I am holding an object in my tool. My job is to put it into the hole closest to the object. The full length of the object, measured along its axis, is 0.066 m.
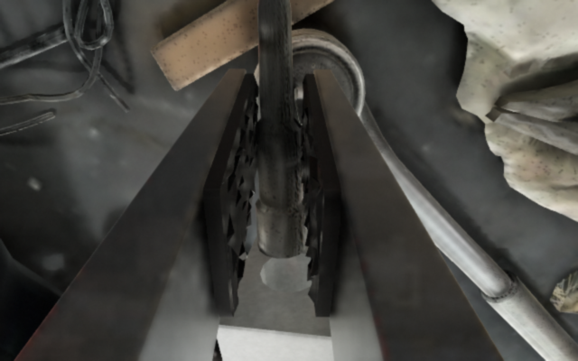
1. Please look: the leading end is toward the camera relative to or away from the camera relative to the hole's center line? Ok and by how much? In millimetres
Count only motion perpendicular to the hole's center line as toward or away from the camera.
5 mm toward
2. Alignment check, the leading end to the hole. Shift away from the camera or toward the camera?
Away
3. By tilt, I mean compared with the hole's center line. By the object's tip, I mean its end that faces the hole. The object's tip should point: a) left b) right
b
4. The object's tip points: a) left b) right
a
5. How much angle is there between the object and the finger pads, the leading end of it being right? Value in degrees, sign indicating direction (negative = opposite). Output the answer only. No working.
+1
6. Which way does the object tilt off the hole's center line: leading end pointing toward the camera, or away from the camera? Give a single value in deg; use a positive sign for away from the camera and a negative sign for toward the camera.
+1
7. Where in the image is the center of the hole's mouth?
[291, 270]
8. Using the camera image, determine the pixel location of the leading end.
[281, 244]
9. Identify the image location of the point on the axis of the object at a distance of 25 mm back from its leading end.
[279, 163]
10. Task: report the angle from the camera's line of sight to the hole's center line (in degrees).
49
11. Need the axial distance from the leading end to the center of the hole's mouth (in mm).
14
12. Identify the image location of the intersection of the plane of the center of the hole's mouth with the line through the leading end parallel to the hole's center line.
[286, 282]
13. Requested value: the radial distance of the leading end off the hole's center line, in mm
5
